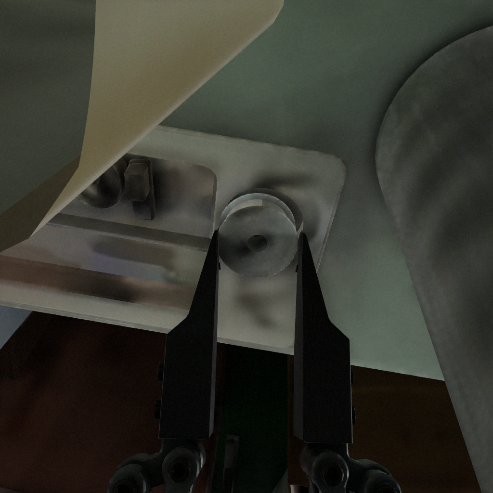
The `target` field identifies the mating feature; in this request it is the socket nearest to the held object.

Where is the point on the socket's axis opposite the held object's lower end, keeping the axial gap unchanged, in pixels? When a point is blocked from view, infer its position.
(261, 229)
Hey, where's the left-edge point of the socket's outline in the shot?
(222, 217)
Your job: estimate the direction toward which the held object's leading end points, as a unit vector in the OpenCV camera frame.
[0.01, -0.50, 0.86]
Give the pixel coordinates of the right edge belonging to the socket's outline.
(302, 229)
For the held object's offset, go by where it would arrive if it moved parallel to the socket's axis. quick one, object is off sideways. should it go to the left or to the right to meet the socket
to the right
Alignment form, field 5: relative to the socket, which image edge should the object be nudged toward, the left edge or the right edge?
Right edge
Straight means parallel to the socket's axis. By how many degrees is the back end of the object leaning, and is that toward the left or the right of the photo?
4.9°, toward the right.
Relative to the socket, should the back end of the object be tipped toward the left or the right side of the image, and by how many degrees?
Toward the left side, 4.9 degrees
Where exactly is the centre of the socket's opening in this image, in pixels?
(262, 223)
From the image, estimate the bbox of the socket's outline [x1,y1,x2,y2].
[222, 188, 303, 254]
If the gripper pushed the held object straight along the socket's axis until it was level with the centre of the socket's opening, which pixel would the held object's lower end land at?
(257, 222)
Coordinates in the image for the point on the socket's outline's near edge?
(268, 188)
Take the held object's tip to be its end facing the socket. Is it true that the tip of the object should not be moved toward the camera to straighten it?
No
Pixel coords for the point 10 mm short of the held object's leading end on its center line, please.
(257, 242)
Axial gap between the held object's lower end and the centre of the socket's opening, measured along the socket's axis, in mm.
3.6 mm
